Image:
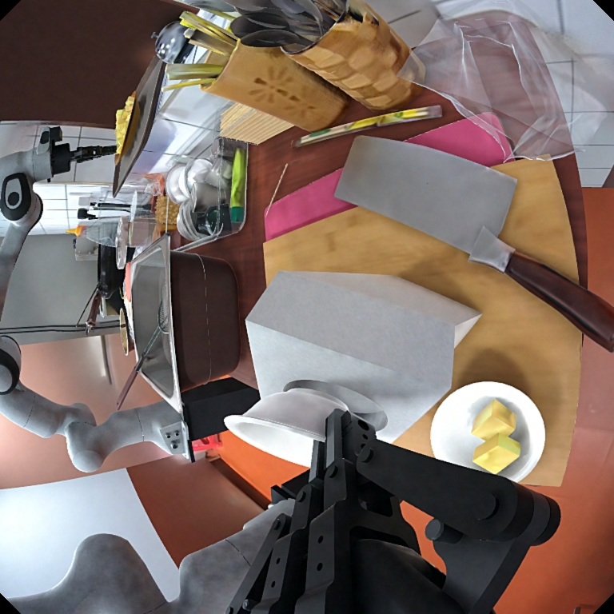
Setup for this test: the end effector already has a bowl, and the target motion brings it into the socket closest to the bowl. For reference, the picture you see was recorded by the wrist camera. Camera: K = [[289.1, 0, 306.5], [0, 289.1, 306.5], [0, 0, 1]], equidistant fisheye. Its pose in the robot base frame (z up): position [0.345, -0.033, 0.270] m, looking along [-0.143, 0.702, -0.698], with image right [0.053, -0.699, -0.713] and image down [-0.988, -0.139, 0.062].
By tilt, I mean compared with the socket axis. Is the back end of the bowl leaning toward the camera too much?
No

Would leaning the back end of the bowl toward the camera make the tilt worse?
No

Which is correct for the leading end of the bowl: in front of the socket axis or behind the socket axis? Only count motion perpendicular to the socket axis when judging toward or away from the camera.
In front

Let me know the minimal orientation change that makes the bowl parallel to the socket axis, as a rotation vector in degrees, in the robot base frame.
[-2, 4, -1]

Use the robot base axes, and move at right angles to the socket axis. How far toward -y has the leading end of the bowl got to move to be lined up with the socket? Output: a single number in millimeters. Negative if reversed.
5.6

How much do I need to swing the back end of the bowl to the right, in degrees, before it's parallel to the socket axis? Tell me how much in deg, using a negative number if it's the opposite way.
-3.8

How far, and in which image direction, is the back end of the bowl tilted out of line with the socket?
3.8° to the right

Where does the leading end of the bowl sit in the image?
x=317, y=403

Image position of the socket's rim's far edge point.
x=326, y=426

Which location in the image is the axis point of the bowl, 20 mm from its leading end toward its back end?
x=307, y=432

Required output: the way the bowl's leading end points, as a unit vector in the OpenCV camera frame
[0.30, -0.73, 0.61]

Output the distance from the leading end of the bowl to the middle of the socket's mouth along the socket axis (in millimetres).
3.1

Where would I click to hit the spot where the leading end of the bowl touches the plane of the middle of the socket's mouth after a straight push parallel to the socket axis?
x=318, y=399

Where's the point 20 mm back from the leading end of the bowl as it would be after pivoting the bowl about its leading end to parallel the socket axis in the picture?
x=305, y=431
